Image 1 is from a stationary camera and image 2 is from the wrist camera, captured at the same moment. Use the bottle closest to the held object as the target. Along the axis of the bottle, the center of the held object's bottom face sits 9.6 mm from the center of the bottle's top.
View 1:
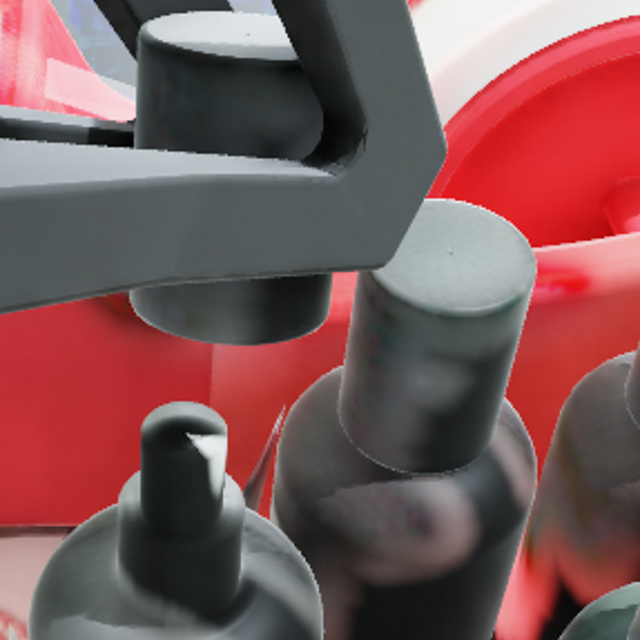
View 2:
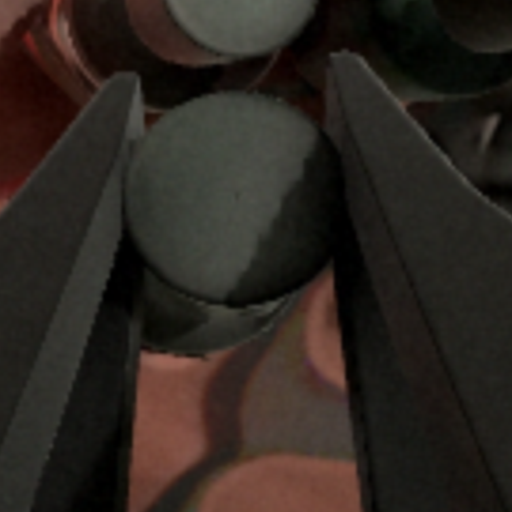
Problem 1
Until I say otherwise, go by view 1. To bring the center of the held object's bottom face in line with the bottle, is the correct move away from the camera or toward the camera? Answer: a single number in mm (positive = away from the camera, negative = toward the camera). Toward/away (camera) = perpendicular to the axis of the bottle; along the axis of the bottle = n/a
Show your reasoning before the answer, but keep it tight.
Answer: View 1: leading end at [230, 306], bottle at [184, 432]
View 2: leading end at [236, 226], bottle at [253, 283]
Let g be the gap along the axis, d the offset away from view 1's camera, and s the offset to the right in view 1
s ≈ 4.1 mm
In view 1 it looks 13.3 mm out along the axis: 0.68 g + 0.74 d - 0.01 s = 13.3
In view 2 it looks -5.3 mm out along the axis: 0.32 g - 0.94 d + 0.1 s = -5.3
Solving: g = 9.5 mm, d = 9.3 mm
=> -9.3
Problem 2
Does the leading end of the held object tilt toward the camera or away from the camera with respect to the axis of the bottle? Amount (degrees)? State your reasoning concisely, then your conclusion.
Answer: If it were straight, the held object would be seen about 48° from end-on
It's seen about 67° from end-on
Its tail end leans 67 - 48 = 19° away from the camera, so its leading end points toward the camera
=> Toward, 19 degrees
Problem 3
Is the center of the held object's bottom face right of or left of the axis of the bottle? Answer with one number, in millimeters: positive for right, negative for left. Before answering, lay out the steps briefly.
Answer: Leading end at [230, 306], bottle at [184, 432]
Gap along the axis ≈ 9.6 mm
Pushed straight on, it lands at [225, 371]
Its miss has a component of 38.4 px right
Scale that way ≈ 9.44 px/mm
Offset = 38.4 / 9.44 = 4.1 mm
=> +4.1
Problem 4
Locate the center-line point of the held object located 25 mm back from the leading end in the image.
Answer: [245, 67]
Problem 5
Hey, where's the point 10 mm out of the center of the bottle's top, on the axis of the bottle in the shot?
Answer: [186, 364]
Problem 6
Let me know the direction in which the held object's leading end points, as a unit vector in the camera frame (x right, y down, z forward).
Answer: [-0.09, 0.90, 0.44]
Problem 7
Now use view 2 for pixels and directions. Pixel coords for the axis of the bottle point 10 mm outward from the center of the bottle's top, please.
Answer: [276, 297]
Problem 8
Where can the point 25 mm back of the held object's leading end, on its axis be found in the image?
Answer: [235, 201]
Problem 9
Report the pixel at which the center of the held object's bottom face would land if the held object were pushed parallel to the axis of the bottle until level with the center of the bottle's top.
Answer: [216, 217]
